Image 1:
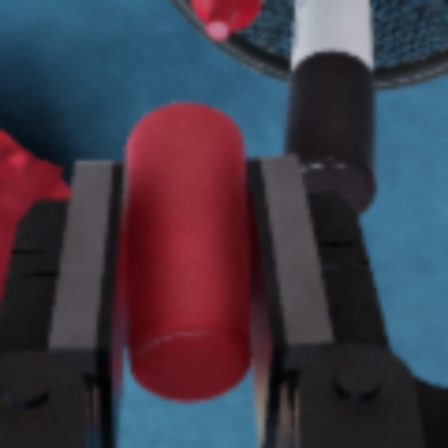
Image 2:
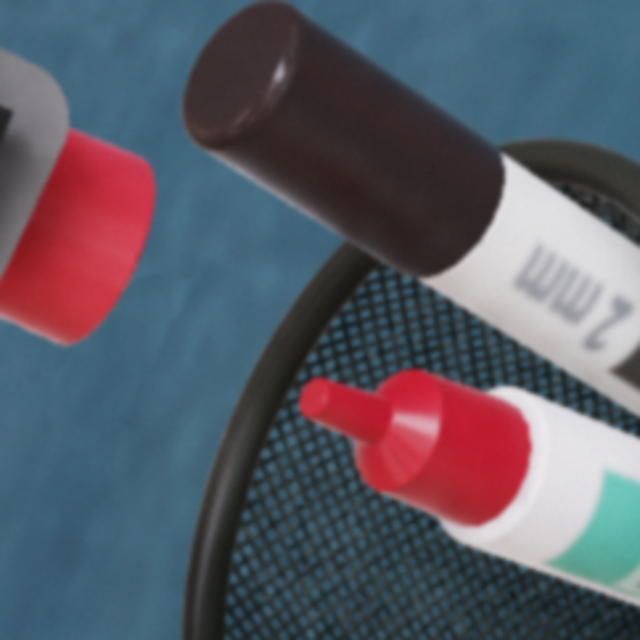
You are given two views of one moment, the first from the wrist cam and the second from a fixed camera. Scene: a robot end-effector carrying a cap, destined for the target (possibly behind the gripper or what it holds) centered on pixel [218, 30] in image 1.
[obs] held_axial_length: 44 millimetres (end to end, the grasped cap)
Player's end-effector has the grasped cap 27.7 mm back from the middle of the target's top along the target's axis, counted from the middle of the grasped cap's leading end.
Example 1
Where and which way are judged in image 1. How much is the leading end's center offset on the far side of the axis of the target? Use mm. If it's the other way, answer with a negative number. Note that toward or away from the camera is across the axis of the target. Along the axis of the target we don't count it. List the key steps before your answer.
Image 1: leading end at (185, 150), target at (218, 30)
Image 2: leading end at (102, 251), target at (311, 396)
Let g be the gap along the axis, d the offset away from image 1's camera, and s the offset to the right in image 1
s ≈ -1.2 mm
In image 1 it looks 18.5 mm out along the axis: 0.49 g + 0.87 d + 0.01 s = 18.5
In image 2 it looks 21.4 mm out along the axis: 0.82 g - 0.14 d + 0.55 s = 21.4
Solving: g = 27.9 mm, d = 5.6 mm
Answer: +5.6
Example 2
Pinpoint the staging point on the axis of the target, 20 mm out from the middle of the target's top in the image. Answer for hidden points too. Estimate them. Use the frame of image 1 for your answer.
(205, 93)
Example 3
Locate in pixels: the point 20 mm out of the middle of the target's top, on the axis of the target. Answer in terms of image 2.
(138, 329)
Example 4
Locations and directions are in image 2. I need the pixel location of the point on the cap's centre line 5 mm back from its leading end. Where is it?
(51, 229)
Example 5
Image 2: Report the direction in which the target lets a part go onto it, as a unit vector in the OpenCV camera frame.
[0.71, 0.32, 0.63]
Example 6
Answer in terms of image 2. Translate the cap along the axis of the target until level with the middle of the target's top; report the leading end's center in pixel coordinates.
(346, 351)
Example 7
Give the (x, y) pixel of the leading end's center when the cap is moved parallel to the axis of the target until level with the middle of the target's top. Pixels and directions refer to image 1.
(205, 57)
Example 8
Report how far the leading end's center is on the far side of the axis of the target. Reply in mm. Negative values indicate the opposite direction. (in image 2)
-2.5
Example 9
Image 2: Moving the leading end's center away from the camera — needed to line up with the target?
Yes
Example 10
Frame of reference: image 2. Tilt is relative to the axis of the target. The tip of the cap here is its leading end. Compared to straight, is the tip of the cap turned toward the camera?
Yes
